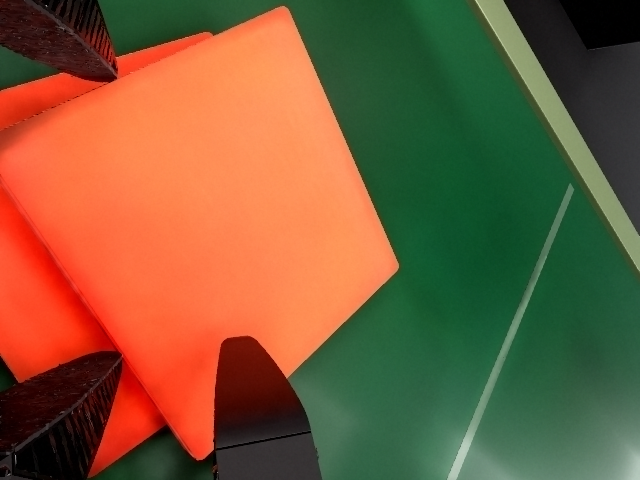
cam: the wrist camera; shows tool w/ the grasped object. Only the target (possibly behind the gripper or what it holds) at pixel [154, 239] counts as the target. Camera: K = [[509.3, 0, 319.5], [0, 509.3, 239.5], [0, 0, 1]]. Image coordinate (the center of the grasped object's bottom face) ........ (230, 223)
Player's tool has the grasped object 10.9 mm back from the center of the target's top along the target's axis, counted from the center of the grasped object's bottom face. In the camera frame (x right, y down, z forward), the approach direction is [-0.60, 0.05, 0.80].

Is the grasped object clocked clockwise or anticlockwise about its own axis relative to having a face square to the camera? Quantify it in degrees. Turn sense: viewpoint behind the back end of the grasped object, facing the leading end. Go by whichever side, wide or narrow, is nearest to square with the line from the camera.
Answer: 36° anticlockwise

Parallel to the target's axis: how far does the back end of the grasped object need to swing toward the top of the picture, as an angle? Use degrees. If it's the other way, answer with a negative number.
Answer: 7

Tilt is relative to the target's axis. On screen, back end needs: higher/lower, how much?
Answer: Higher, 7°

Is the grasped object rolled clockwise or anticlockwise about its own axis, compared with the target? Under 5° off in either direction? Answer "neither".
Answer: anticlockwise

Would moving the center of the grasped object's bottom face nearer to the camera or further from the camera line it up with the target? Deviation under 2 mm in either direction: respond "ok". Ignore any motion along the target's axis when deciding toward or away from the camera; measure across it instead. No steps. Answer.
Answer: nearer

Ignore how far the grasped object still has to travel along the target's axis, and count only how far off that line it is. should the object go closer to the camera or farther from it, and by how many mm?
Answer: closer to the camera, 29.1 mm
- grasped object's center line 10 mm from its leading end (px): (242, 224)
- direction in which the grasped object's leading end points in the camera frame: [-0.62, -0.06, 0.78]
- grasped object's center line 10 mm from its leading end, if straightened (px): (241, 221)
